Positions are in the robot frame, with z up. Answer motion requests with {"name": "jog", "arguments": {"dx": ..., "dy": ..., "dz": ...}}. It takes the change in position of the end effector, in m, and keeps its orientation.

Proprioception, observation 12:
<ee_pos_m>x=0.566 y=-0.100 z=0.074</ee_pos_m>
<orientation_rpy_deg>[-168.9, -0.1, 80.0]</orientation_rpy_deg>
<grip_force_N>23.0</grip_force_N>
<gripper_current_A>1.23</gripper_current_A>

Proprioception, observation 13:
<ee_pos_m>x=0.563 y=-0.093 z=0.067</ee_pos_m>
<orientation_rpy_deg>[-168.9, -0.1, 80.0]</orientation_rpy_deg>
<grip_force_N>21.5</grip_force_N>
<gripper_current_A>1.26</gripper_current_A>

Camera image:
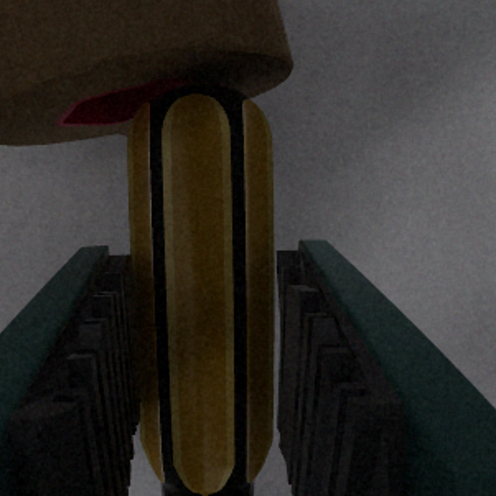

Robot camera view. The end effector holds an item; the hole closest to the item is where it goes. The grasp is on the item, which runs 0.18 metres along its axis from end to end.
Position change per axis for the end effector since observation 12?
x=-0.003 y=0.007 z=-0.007
